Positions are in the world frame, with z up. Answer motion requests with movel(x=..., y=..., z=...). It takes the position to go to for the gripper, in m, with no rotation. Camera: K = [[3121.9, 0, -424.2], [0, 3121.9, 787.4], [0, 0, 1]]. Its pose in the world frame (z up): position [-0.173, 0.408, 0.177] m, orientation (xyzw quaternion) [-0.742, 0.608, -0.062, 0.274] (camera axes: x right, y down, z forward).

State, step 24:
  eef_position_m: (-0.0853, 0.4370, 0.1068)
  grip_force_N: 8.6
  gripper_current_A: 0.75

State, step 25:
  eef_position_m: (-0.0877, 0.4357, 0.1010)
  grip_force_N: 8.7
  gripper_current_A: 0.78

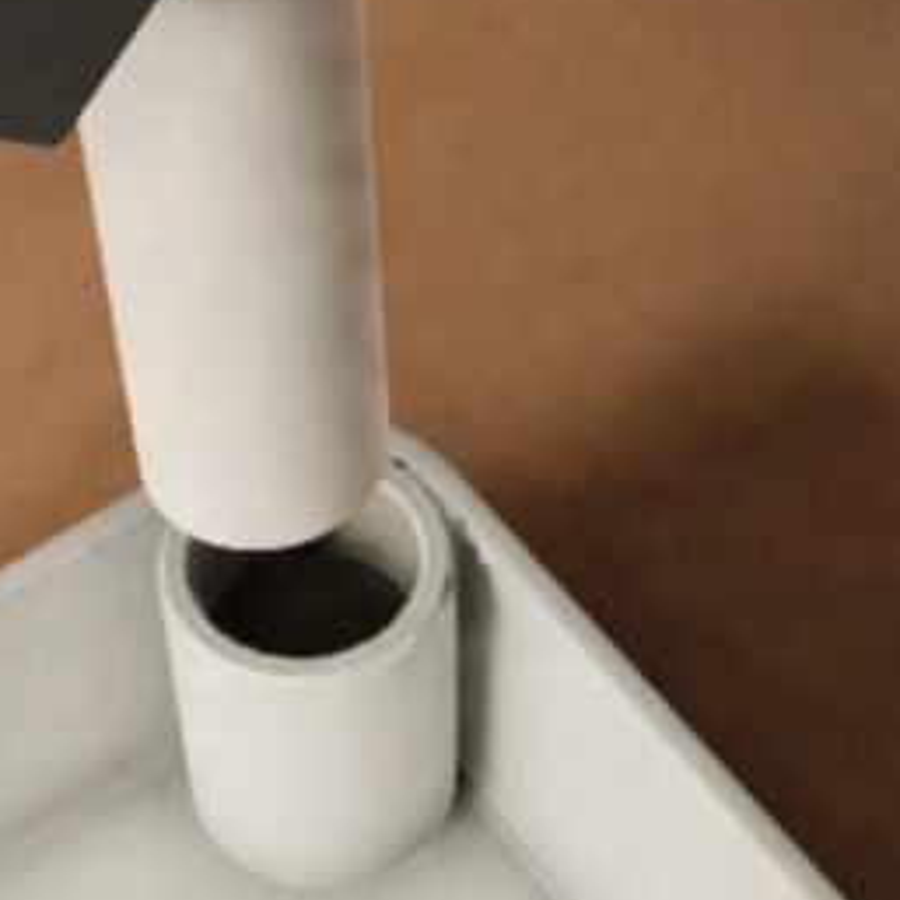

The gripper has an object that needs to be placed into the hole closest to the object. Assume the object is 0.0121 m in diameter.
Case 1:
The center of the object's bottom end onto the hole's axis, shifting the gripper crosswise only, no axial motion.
movel(x=-0.0819, y=0.4354, z=0.1010)
